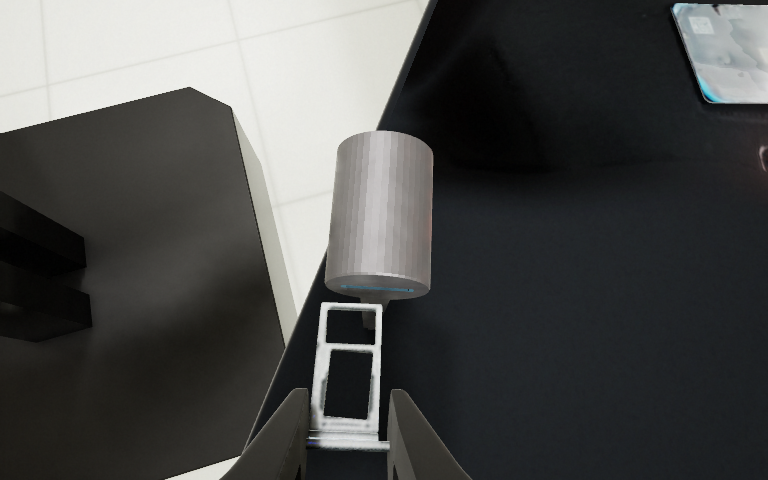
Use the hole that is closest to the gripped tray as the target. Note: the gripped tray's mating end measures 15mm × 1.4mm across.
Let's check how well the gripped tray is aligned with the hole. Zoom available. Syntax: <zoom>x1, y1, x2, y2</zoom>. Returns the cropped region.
<zoom>220, 240, 460, 480</zoom>
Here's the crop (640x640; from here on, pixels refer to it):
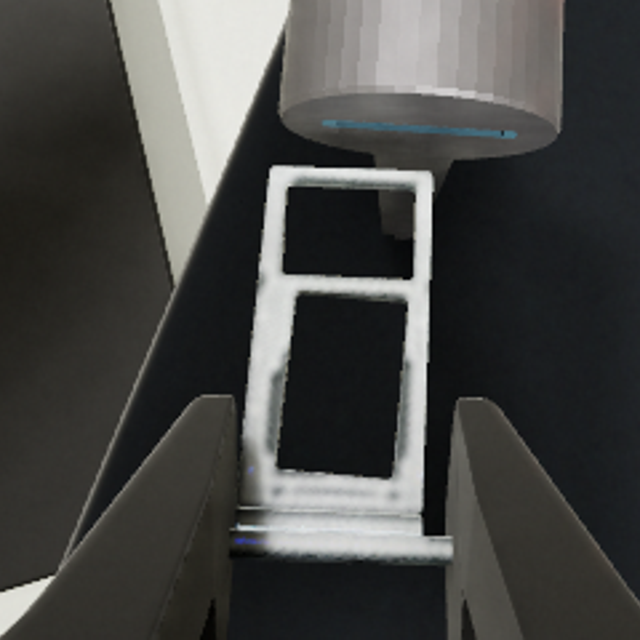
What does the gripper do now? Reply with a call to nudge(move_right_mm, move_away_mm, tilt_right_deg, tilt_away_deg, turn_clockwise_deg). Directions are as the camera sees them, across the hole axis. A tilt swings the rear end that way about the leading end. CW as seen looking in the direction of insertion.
nudge(6.0, 3.1, -1, 8, -1)
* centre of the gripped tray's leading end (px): [351, 169]
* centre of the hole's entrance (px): [419, 129]
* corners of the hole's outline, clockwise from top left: [334, 120], [504, 131], [502, 137], [335, 126]
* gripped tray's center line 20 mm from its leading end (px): [339, 396]
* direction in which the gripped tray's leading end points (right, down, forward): [0.02, -0.89, 0.45]
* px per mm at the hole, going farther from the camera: 2.5
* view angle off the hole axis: 77°
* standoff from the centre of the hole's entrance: 4.8 mm
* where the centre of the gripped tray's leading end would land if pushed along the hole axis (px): [355, 117]
